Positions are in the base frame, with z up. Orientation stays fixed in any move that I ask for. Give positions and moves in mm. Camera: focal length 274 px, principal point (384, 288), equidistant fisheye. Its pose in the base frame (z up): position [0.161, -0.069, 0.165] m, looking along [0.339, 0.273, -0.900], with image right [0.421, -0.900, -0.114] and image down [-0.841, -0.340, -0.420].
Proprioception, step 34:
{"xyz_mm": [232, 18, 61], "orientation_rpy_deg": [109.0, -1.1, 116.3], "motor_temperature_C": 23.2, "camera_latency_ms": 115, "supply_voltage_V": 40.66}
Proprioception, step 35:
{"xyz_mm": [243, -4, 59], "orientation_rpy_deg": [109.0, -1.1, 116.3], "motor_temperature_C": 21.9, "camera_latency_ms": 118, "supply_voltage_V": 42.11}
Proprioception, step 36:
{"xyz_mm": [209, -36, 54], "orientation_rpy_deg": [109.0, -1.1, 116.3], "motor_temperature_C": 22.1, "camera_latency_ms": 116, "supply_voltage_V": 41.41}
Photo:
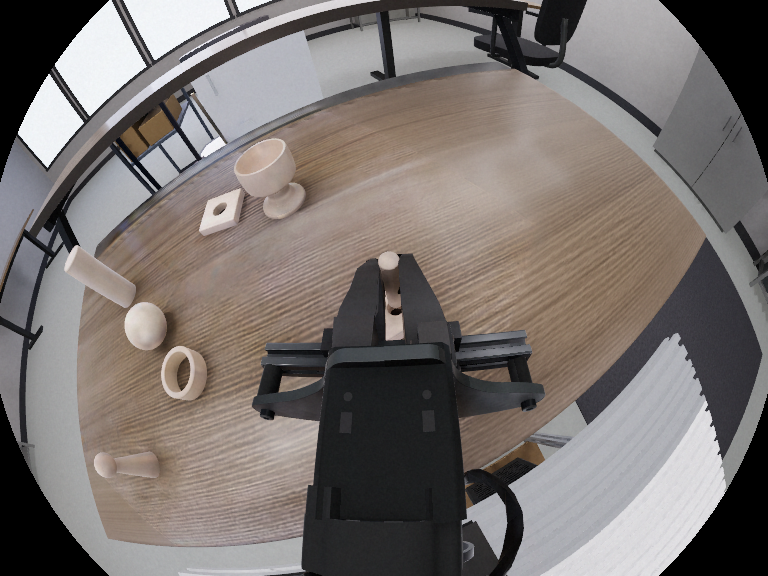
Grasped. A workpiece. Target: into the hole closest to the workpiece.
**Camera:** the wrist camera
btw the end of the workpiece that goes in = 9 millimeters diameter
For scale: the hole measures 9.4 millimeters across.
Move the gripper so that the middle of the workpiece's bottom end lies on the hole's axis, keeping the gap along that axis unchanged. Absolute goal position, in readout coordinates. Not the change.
[207, -37, 54]

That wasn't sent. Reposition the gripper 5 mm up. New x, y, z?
[209, -36, 59]

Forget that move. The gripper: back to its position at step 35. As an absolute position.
[243, -4, 59]
